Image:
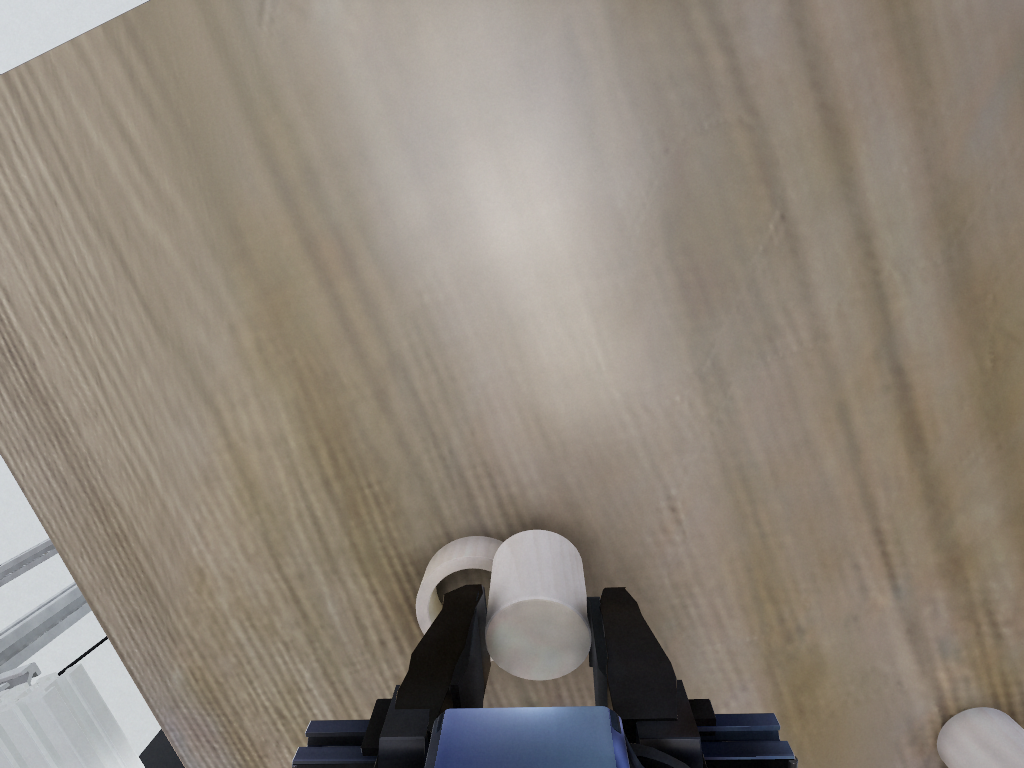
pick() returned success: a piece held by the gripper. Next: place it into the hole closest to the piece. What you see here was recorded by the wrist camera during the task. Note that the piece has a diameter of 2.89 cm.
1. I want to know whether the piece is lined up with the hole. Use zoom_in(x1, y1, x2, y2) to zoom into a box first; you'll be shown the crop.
zoom_in(340, 370, 680, 710)
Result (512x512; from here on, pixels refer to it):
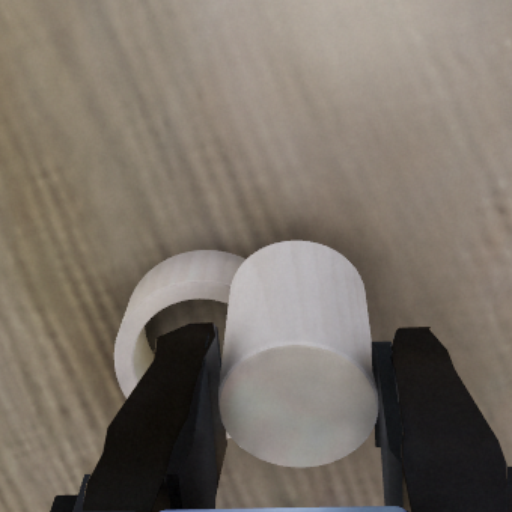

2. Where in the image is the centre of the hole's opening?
(202, 363)

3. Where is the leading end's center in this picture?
(297, 297)

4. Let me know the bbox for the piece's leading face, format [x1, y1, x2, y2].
[229, 239, 365, 352]

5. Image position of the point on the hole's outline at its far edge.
(198, 425)

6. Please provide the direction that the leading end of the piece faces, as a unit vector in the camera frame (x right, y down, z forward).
[0.04, -0.33, 0.94]

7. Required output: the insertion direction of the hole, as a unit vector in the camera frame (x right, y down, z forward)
[0.04, -0.20, 0.98]

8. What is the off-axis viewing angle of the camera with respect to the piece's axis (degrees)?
38

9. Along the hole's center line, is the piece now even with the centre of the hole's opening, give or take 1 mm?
no

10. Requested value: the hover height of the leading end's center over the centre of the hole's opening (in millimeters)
6

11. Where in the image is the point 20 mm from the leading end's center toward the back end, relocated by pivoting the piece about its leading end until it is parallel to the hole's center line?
(298, 354)

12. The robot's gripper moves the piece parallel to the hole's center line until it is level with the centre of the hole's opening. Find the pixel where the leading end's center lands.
(297, 283)

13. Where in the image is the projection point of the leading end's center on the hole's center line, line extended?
(199, 380)

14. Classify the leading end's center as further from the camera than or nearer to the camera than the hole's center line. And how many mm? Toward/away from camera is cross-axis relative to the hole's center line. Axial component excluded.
22 mm nearer

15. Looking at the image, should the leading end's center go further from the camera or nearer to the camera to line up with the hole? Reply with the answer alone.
further

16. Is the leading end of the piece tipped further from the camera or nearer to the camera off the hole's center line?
nearer

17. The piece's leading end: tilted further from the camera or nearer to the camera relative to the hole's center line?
nearer
